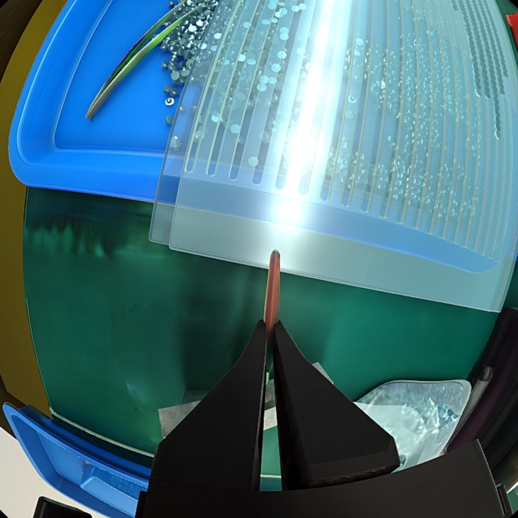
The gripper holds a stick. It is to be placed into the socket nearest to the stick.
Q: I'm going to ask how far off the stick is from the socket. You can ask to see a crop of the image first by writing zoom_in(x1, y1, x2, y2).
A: zoom_in(220, 330, 320, 430)
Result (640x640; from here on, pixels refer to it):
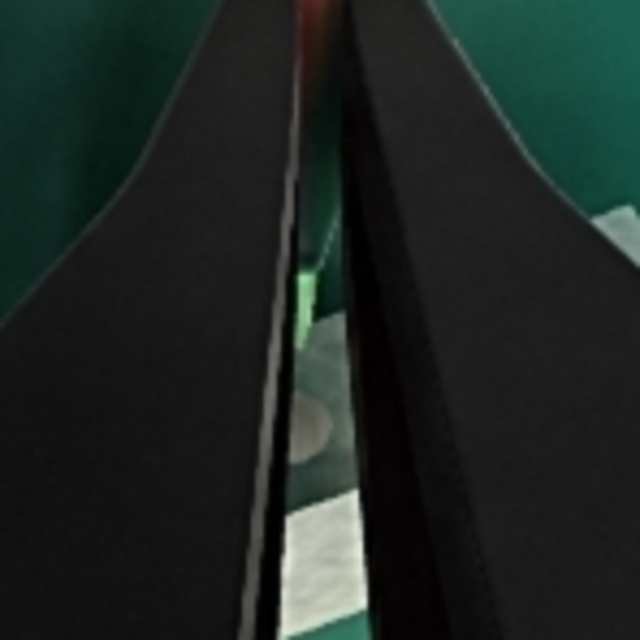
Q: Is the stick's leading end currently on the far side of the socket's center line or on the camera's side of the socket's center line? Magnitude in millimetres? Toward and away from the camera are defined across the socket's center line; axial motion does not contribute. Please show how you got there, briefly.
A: Leading end at [297, 345], socket at [287, 426]
Gap along the axis ≈ 6.5 mm
Pushed straight in, it lands at [294, 381]
Its miss has a component of 45.0 px away from the camera
Scale that way ≈ 9.33 px/mm
Offset = 45.0 / 9.33 = 4.8 mm
Final answer: far side, 4.8 mm
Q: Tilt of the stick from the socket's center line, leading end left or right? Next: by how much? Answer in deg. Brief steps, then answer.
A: Leading end at [297, 345]
30 mm back along its center line: [315, 124]
If it were straight, that would be at [315, 134]
The difference has a component of 1.3 px left
At about 13.69 px/mm, that's 1.3 / 13.69 = 0.1 mm
Its rear end leans asin(0.1 / 30) = 0° that way
Final answer: 0°
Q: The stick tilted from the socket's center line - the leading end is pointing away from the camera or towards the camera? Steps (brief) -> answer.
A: Leading end at [297, 345]
30 mm back along its center line: [315, 124]
If it were straight, that would be at [315, 134]
The difference has a component of 9.6 px away from the camera
At about 10.24 px/mm, that's 9.6 / 10.24 = 0.9 mm
Its rear end leans asin(0.9 / 30) = 2° that way, so its leading end points towards the camera
Final answer: towards
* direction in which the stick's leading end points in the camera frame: [-0.02, 0.89, 0.46]
